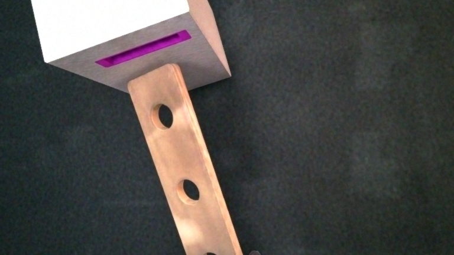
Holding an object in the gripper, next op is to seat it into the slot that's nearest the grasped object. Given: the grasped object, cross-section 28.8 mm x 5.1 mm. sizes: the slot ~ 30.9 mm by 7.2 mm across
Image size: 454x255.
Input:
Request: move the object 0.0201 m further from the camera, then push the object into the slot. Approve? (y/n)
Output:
No. That move goes the wrong way. Tilt the object's back end 4° to the left and 9° nearer to the camera, pivoting on its leading end. Turn it 21° clockwise, as seen from its back end. Move the object 0.0201 m nearer to the camera. Then slide it straight in.

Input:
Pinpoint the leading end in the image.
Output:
(150,72)

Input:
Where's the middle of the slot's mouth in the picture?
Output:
(143,49)

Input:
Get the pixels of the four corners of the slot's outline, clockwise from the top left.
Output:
(103,59), (177,33), (183,40), (113,64)

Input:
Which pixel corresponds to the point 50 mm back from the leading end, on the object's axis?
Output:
(186,175)

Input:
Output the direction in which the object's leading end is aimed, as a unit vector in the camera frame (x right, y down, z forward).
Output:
[-0.32, -0.95, -0.06]

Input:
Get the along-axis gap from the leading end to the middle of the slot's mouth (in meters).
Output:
0.0023 m

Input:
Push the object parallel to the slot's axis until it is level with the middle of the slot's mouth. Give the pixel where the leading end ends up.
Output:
(149,67)

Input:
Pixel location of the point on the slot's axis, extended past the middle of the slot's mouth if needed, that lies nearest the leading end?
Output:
(145,55)
